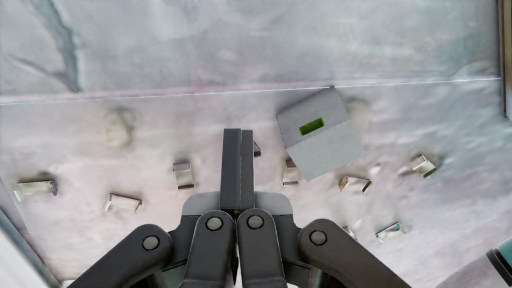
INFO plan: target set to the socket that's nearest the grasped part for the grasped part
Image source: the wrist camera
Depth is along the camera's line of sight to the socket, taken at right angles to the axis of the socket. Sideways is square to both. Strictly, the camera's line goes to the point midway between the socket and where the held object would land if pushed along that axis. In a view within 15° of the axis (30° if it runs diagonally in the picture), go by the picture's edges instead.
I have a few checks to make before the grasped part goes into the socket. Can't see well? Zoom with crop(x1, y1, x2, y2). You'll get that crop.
crop(150, 50, 370, 270)
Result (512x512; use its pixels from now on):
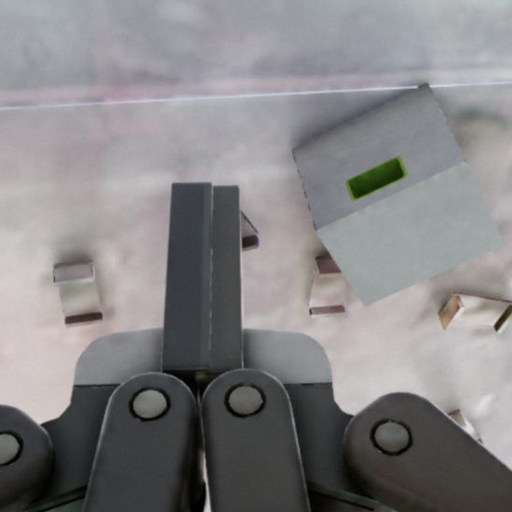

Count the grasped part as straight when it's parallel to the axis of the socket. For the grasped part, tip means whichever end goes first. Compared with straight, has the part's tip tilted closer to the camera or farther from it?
Farther from the camera.

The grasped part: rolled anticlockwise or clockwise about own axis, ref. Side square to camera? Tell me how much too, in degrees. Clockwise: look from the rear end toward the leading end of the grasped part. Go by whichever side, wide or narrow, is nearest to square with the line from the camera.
32 degrees clockwise

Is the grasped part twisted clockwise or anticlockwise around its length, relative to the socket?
Clockwise

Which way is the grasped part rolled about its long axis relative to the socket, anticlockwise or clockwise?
Clockwise

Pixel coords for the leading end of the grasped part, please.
[238, 244]

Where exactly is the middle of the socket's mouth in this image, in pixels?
[376, 178]

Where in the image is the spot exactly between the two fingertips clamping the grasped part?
[207, 223]

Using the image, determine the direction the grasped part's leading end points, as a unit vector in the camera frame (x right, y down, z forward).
[0.41, 0.52, 0.75]

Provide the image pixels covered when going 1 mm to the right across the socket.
5.7

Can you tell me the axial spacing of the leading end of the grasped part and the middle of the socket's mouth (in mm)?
1.8

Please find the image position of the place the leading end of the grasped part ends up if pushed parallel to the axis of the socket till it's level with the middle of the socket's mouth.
[243, 250]

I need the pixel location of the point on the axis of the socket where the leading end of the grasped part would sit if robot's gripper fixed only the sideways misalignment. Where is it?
[372, 172]
